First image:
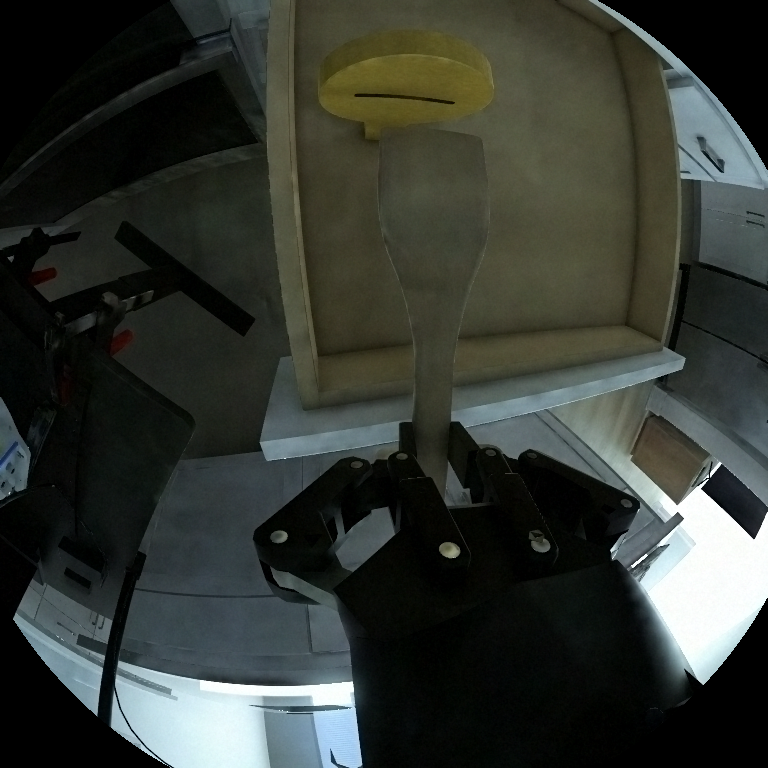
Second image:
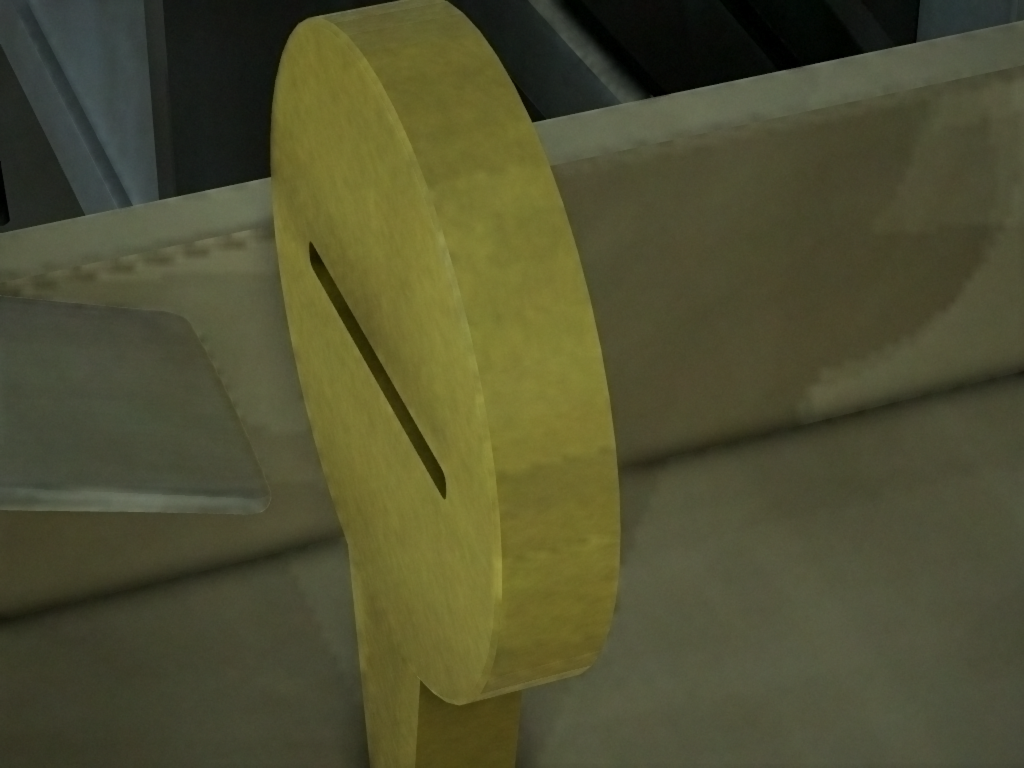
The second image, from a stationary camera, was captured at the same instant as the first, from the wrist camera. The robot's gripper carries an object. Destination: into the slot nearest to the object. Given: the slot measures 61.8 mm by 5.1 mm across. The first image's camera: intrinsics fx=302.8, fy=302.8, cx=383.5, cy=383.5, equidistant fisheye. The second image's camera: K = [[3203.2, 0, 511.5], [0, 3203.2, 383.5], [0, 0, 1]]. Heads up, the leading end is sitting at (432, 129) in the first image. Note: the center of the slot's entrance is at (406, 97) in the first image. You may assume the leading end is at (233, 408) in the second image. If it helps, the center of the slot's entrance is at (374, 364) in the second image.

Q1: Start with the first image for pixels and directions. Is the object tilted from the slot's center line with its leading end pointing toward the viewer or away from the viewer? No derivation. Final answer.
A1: away
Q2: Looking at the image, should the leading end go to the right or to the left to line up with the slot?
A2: left
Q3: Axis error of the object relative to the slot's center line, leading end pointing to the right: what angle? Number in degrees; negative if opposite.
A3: +1
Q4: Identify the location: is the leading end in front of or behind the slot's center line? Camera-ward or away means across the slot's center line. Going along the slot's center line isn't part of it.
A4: in front
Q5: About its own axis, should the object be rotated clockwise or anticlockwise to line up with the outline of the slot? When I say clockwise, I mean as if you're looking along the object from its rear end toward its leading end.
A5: clockwise
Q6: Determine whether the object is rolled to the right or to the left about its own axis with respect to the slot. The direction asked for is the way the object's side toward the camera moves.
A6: left
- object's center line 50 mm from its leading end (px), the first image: (435, 202)
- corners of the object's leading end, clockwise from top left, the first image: (384, 124), (478, 134), (476, 136), (384, 127)
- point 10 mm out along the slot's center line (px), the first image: (407, 110)
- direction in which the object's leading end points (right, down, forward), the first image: [0.01, -0.98, -0.22]
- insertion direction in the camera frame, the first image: [-0.05, -0.88, -0.46]
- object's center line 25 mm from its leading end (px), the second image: (57, 400)
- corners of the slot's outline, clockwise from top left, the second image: (308, 236), (446, 476), (446, 504), (309, 263)
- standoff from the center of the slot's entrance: 25 mm
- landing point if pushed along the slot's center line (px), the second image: (400, 371)
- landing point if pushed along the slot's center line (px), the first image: (429, 94)
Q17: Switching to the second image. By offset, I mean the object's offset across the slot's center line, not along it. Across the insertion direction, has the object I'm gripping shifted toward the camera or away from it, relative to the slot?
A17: It has shifted toward the camera.
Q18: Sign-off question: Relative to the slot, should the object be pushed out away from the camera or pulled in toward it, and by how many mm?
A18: Out away from the camera, 14 mm
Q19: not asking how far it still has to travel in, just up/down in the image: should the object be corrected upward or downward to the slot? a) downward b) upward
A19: b
